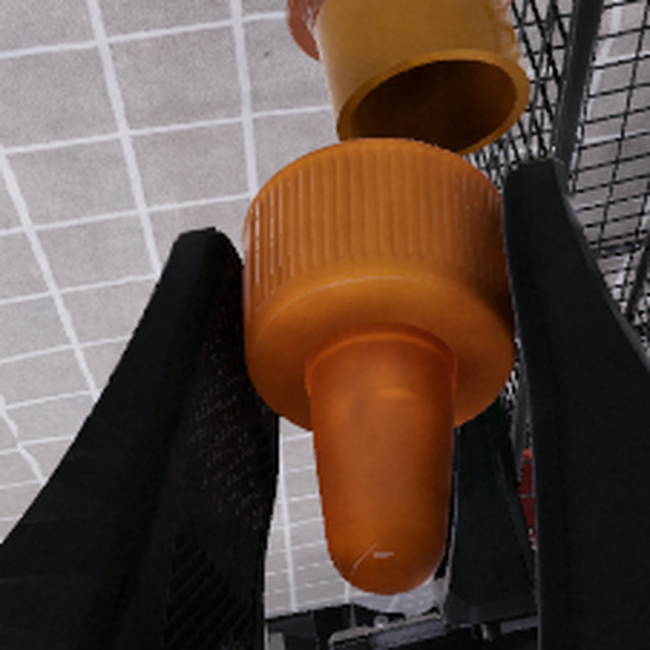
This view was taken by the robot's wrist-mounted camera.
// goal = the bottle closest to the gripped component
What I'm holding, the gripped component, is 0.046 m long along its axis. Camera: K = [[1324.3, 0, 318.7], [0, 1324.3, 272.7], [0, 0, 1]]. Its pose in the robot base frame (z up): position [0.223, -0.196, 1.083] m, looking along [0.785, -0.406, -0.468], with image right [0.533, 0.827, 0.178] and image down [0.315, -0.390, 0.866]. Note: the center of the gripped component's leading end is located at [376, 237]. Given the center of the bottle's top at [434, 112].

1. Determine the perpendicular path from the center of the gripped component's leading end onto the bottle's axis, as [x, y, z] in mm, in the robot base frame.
[7.4, 8.4, 0.0]

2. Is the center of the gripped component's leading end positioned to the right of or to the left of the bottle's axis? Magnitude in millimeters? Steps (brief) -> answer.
Leading end at [376, 237], bottle at [434, 112]
Gap along the axis ≈ 17.5 mm
Pushed straight on, it lands at [348, 117]
Its miss has a component of 84.2 px left
Scale that way ≈ 7.99 px/mm
Offset = 84.2 / 7.99 = 10.5 mm
Final answer: 10.5 mm left

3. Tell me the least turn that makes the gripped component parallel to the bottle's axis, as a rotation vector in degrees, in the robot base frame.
[0, 18, 0]

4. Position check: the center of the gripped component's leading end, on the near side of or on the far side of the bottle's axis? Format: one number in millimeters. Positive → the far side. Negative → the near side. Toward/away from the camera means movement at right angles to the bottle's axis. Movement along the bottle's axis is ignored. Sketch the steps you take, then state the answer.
Leading end at [376, 237], bottle at [434, 112]
Gap along the axis ≈ 17.5 mm
Pushed straight on, it lands at [348, 117]
Its miss has a component of 16.8 px to the near side
Scale that way ≈ 4.46 px/mm
Offset = 16.8 / 4.46 = 3.8 mm
Final answer: -3.8

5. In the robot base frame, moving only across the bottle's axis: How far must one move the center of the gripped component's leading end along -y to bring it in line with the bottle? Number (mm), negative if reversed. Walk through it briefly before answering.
Move right ≈ 10.5 mm, along [0.37, 0.93, 0.00]
Move to the far side ≈ 3.8 mm, along [0.93, -0.37, 0.00]
y: 10.5 × 0.93 + 3.8 × -0.37 = 8.4 mm
Final answer: -8.4

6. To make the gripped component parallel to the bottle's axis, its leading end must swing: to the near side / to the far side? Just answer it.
near side

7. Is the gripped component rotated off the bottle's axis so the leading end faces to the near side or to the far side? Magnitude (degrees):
17° to the far side

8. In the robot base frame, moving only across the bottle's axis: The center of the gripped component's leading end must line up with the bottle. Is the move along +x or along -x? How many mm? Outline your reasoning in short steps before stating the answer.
Move right ≈ 10.5 mm, along [0.37, 0.93, 0.00]
Move to the far side ≈ 3.8 mm, along [0.93, -0.37, 0.00]
x: 10.5 × 0.37 + 3.8 × 0.93 = 7.4 mm
Final answer: 7.4 mm +x

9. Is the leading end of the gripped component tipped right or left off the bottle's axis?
right

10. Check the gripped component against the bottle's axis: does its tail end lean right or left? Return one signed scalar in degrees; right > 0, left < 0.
-7

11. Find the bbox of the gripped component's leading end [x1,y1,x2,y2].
[242, 134, 510, 325]

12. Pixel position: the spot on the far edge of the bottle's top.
[444, 163]

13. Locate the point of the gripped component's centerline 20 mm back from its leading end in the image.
[381, 368]

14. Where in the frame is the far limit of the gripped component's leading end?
[396, 324]

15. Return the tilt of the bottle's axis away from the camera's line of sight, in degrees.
57

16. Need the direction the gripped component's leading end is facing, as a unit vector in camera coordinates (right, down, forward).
[0.00, -0.73, 0.69]

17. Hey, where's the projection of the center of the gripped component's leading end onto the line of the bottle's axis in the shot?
[466, 230]

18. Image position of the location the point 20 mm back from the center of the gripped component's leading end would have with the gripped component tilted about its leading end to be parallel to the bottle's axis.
[412, 390]
